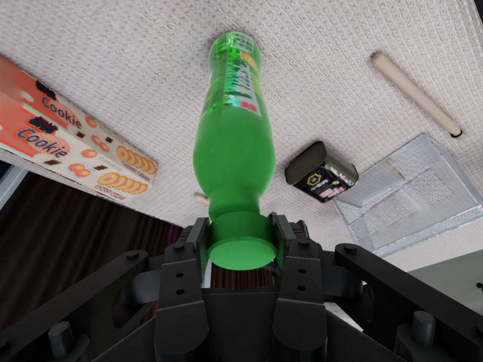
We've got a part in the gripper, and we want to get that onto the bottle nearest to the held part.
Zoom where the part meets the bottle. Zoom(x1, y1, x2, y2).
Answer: zoom(200, 180, 320, 300)
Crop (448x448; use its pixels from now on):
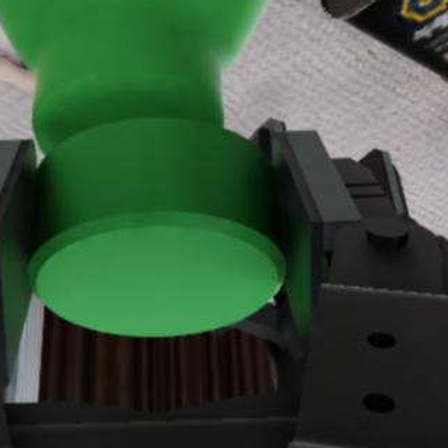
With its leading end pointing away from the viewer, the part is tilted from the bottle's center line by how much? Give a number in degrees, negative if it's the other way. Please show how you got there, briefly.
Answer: If it were straight, the part would be seen about 59° from end-on
It's seen about 58° from end-on
Its back end leans 59 - 58 = 1° toward the viewer, so its leading end points away from the viewer
Answer: 1
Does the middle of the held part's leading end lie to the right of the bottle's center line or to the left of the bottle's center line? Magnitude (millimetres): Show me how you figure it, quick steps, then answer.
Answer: Leading end at (155, 188), bottle at (128, 136)
Gap along the axis ≈ 11.3 mm
Pushed straight on, it lands at (154, 130)
Its miss has a component of 26.0 px to the right
Scale that way ≈ 5.74 px/mm
Offset = 26.0 / 5.74 = 4.5 mm
Answer: Right, 4.5 mm
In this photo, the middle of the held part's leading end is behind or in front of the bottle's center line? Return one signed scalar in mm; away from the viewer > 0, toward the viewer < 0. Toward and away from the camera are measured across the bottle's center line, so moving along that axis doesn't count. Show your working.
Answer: Leading end at (155, 188), bottle at (128, 136)
Gap along the axis ≈ 11.3 mm
Pushed straight on, it lands at (154, 130)
Its miss has a component of 5.5 px toward the viewer
Scale that way ≈ 3.21 px/mm
Offset = 5.5 / 3.21 = 1.7 mm
Answer: -1.7
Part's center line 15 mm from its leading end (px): (156, 271)
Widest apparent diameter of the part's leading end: 241 px
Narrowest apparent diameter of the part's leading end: 129 px
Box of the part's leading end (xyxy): [34, 117, 275, 246]
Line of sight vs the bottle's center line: 56 degrees
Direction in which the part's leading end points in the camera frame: [-0.02, -0.74, 0.68]
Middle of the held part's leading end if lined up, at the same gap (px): (127, 193)
